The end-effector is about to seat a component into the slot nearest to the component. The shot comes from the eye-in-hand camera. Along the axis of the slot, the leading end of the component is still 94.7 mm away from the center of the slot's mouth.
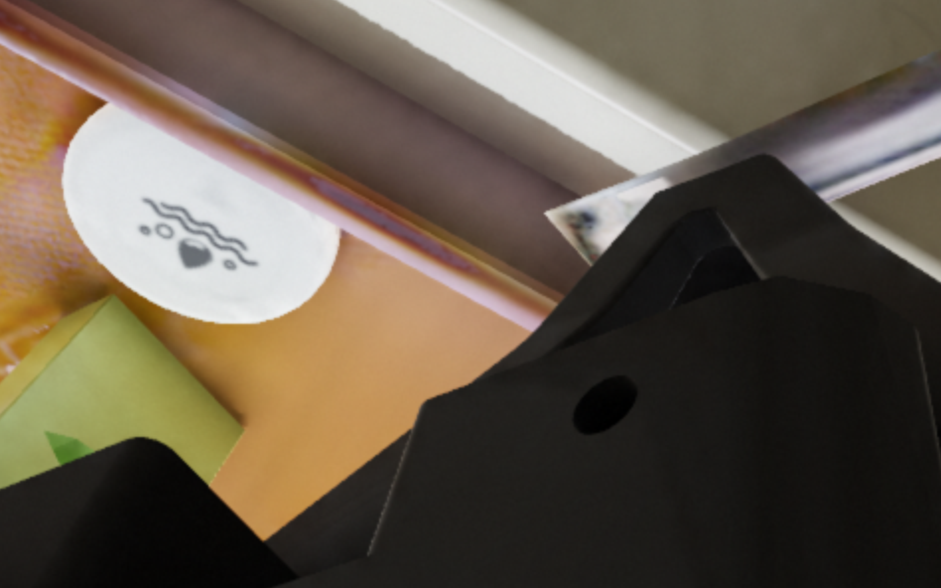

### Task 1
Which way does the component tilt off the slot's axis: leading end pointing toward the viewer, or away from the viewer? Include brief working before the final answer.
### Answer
Leading end at [578, 257]
50 mm back along its center line: [927, 112]
If it were straight, that would be at [925, 113]
The difference has a component of 2.3 px away from the viewer
At about 1.69 px/mm, that's 2.3 / 1.69 = 1.4 mm
Its back end leans asin(1.4 / 50) = 2° that way, so its leading end points toward the viewer
Answer: toward
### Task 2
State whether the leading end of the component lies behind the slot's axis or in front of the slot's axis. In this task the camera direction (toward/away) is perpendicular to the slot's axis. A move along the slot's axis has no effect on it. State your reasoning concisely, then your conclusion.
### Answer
Leading end at [578, 257], slot at [86, 466]
Gap along the axis ≈ 94.7 mm
Pushed straight in, it lands at [114, 449]
Its miss has a component of 31.2 px away from the viewer
Scale that way ≈ 5.76 px/mm
Offset = 31.2 / 5.76 = 5.4 mm
Answer: behind
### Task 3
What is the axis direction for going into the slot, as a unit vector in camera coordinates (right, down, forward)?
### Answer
[-0.84, 0.39, 0.37]
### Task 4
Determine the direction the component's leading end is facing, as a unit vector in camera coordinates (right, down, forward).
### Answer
[-0.85, 0.39, 0.35]
